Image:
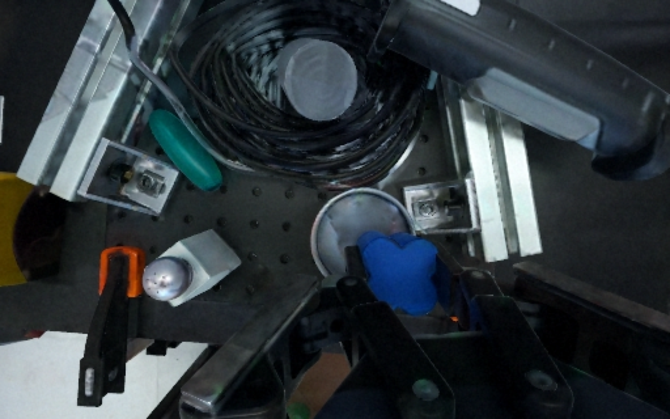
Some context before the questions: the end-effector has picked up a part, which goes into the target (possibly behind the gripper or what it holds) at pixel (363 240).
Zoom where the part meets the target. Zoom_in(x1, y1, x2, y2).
zoom_in(260, 160, 490, 390)
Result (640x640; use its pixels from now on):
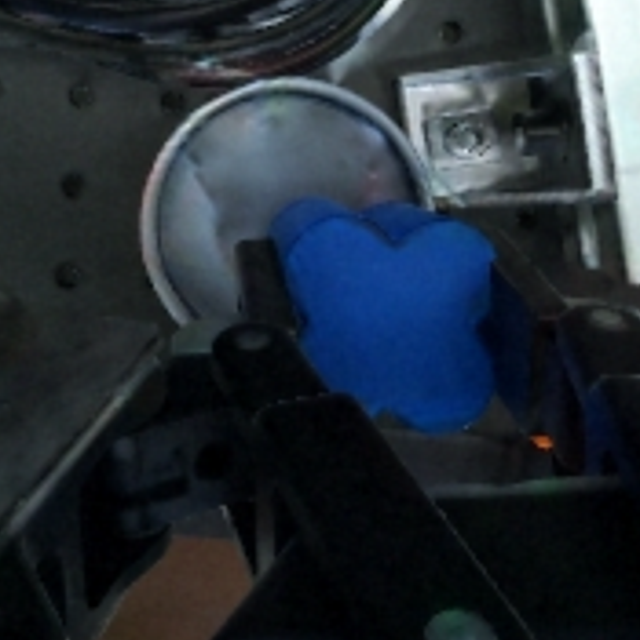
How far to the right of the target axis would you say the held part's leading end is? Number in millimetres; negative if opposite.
12.6
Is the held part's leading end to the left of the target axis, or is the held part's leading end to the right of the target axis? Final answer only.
right
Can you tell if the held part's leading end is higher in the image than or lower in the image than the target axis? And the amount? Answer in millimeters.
lower, 12.4 mm
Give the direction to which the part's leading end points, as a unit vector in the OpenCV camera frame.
[-0.02, -0.01, 1.00]
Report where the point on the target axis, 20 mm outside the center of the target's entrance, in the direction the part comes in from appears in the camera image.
(300,236)
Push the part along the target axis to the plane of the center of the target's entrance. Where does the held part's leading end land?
(346,280)
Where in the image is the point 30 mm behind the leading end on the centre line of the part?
(379,313)
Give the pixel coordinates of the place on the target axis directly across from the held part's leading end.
(290,227)
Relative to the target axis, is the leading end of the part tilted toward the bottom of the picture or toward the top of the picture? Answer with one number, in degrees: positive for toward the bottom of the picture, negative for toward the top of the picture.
1
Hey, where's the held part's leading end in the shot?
(349,284)
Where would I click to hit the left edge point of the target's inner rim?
(155,225)
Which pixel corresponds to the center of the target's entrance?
(288,224)
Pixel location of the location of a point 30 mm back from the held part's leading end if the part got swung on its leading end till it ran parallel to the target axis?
(380,315)
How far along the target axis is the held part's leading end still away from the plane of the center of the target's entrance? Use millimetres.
Hard to tell from nearly end-on: probably 0 to 17 mm. A side view would help.
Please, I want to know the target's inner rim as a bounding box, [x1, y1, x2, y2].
[157, 93, 419, 355]
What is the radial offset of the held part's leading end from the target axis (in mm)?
17.7 mm
